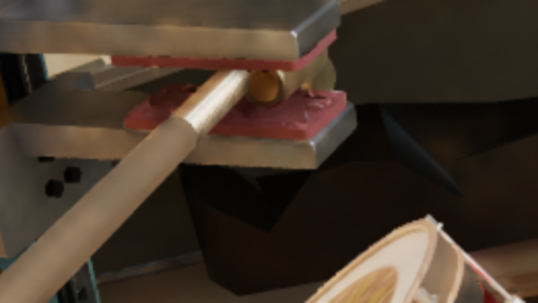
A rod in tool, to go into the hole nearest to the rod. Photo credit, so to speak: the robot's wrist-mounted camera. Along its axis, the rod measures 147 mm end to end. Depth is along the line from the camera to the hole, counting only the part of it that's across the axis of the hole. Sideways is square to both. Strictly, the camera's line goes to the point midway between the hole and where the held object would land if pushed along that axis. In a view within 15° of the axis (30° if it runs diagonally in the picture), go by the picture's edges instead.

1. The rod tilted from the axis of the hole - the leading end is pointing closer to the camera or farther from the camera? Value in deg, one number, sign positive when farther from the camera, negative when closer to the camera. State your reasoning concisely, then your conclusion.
Leading end at [235, 78]
50 mm back along its center line: [112, 200]
If it were straight, that would be at [73, 210]
The difference has a component of 34.3 px closer to the camera
At about 4.88 px/mm, that's 34.3 / 4.88 = 7.0 mm
Its tail end leans asin(7.0 / 50) = 8° that way, so its leading end points farther from the camera
Answer: 8
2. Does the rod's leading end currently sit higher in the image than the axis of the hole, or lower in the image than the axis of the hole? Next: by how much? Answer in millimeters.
Higher, 3.8 mm
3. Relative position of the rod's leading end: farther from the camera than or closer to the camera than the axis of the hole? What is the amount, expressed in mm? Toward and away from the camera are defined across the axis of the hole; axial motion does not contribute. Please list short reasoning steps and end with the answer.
Leading end at [235, 78], hole at [261, 84]
Gap along the axis ≈ 1.2 mm
Pushed straight in, it lands at [238, 75]
Its miss has a component of 12.0 px farther from the camera
Scale that way ≈ 4.44 px/mm
Offset = 12.0 / 4.44 = 2.7 mm
Answer: Farther, 2.7 mm
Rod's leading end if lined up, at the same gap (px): [258, 87]
